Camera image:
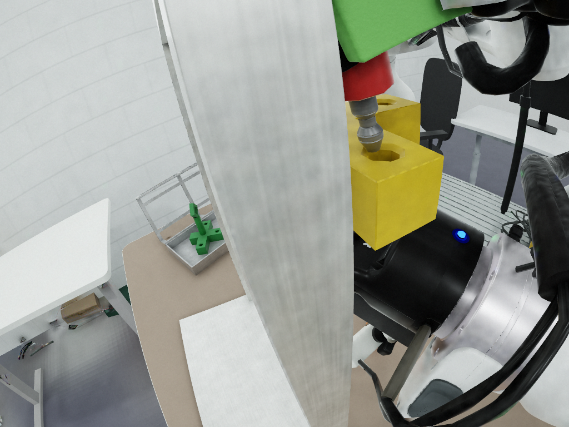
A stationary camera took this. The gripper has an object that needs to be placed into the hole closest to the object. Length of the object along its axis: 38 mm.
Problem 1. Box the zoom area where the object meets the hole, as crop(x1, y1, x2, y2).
crop(280, 30, 440, 190)
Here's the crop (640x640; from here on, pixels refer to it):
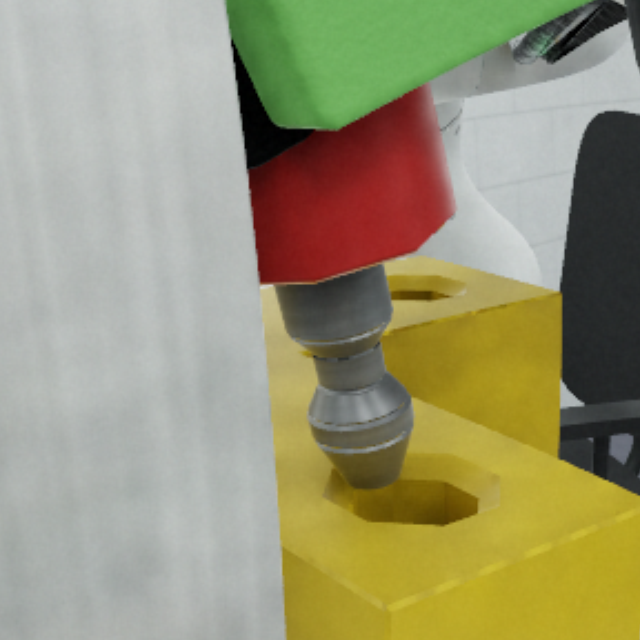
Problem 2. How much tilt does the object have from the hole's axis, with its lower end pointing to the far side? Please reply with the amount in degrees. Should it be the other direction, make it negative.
5.4
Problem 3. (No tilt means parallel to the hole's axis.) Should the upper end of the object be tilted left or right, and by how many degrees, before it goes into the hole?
Right, 8.6 degrees
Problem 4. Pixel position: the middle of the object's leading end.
(374, 479)
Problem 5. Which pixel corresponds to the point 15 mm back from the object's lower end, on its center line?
(327, 271)
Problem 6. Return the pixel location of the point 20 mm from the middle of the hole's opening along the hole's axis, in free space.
(401, 194)
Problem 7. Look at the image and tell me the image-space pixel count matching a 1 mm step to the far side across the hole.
5.9
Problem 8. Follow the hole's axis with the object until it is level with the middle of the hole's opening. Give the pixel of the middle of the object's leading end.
(374, 490)
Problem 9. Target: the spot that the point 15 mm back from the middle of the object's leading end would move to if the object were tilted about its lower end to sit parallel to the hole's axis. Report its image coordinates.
(363, 261)
